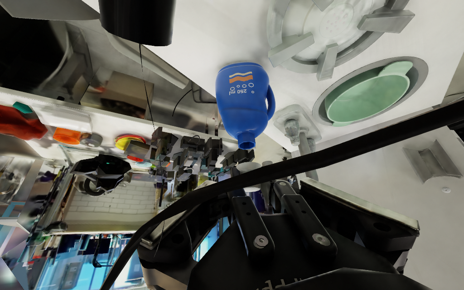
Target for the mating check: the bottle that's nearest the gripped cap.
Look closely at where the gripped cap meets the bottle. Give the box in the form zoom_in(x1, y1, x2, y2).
zoom_in(200, 120, 300, 220)
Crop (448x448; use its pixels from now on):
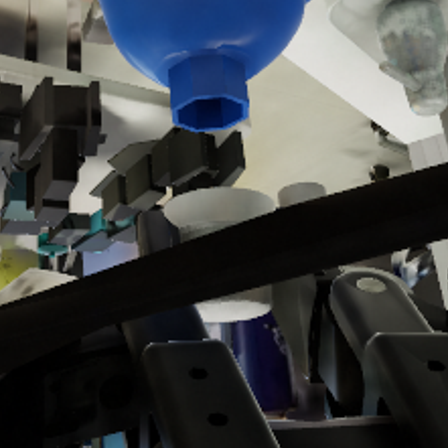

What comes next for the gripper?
Move the gripped cap 2.3 mm further from the camera. Then slide it straight on.
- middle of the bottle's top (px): (210, 114)
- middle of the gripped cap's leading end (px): (218, 206)
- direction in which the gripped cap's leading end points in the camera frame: [-0.04, -0.88, 0.47]
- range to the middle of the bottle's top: 18.0 cm
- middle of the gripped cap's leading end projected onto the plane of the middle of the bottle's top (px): (208, 109)
